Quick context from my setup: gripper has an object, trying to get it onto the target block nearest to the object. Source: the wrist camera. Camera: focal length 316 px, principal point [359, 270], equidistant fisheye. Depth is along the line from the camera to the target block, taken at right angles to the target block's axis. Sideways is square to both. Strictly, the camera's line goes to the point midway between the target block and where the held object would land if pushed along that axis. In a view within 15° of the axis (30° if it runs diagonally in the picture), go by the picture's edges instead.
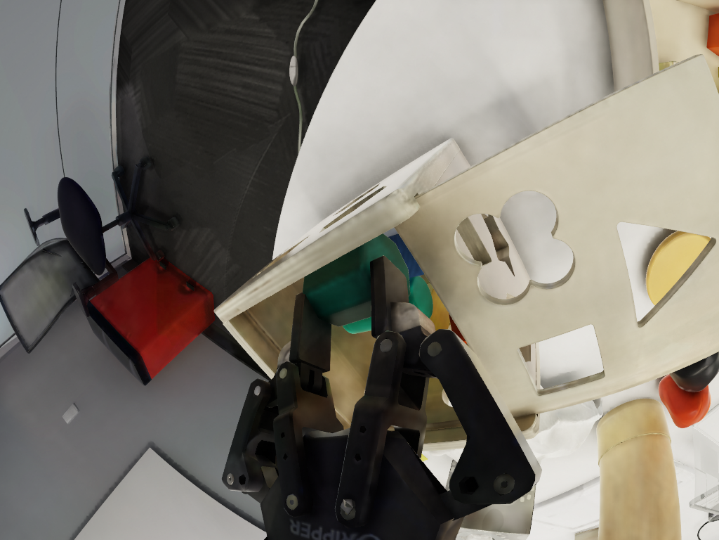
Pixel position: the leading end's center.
[373, 268]
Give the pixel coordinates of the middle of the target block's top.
[394, 259]
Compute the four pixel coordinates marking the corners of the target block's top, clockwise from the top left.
[363, 244], [406, 231], [425, 275], [383, 284]
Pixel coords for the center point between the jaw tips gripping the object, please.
[349, 282]
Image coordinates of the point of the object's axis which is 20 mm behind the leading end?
[355, 281]
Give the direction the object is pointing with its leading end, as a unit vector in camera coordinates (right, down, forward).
[0.48, -0.32, 0.82]
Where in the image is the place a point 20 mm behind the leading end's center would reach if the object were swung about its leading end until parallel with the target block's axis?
[359, 287]
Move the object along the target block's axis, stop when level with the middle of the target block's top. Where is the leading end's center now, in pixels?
[383, 254]
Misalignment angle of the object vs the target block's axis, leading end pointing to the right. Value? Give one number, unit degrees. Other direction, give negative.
10
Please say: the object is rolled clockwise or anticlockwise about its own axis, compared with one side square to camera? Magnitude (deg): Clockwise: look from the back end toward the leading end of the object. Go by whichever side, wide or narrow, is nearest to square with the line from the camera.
clockwise, 11°
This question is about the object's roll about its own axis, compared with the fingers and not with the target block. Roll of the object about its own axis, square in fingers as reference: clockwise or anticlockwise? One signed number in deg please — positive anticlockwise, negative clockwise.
1
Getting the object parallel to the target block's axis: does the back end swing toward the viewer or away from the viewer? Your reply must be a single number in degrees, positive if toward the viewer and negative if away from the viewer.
-6
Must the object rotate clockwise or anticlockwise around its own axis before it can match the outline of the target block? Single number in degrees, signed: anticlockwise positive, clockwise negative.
-8
